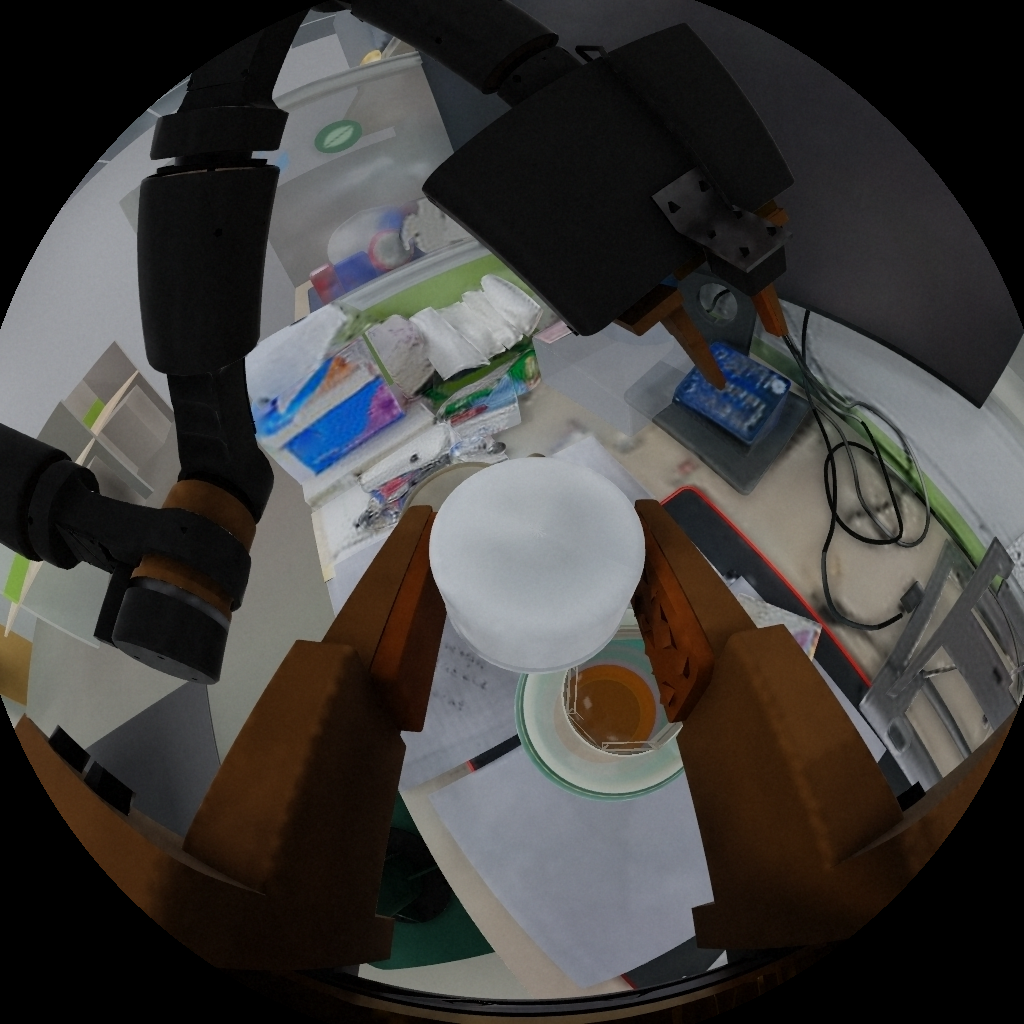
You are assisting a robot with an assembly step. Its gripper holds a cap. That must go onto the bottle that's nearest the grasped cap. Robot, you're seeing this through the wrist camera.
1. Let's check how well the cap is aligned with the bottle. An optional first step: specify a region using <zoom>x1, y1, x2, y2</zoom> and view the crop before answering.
<zoom>390, 320, 890, 820</zoom>
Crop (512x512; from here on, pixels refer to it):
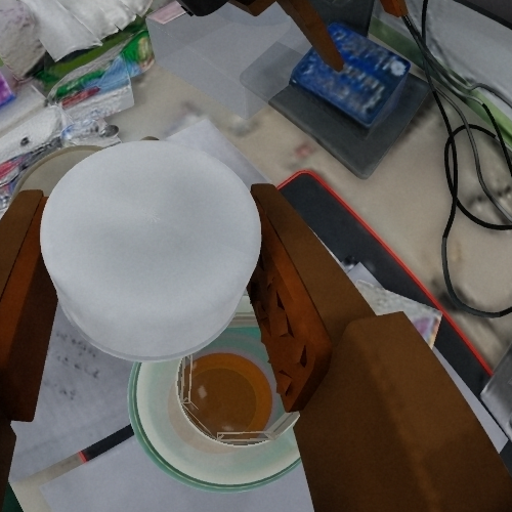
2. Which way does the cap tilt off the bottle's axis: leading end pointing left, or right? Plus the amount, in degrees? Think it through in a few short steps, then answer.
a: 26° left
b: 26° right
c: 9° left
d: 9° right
Leading end at (150, 271)
10 mm back along its center line: (150, 239)
If it were straight, that would be at (139, 245)
The difference has a component of 10.9 px right
At about 7.13 px/mm, that's 10.9 / 7.13 = 1.5 mm
Its tail end leans asin(1.5 / 10) = 9° that way, so its leading end points left
Answer: c
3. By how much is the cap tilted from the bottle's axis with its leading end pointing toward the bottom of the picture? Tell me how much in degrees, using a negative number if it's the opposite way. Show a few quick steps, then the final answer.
Leading end at (150, 271)
10 mm back along its center line: (150, 239)
If it were straight, that would be at (139, 245)
The difference has a component of 5.0 px toward the top of the picture
At about 6.44 px/mm, that's 5.0 / 6.44 = 0.8 mm
Its tail end leans asin(0.8 / 10) = 5° that way, so its leading end points toward the bottom of the picture
Answer: 5
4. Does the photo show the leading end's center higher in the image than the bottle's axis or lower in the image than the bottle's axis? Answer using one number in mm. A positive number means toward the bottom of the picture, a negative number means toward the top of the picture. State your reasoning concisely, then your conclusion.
Leading end at (150, 271), bottle at (248, 375)
Gap along the axis ≈ 11.3 mm
Pushed straight on, it lands at (158, 293)
Its miss has a component of 90.8 px toward the top of the picture
Scale that way ≈ 5.36 px/mm
Offset = 90.8 / 5.36 = 16.9 mm
Answer: -16.9
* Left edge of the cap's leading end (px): (57, 271)
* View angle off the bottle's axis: 8°
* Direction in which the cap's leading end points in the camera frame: [0.05, 0.61, 0.79]
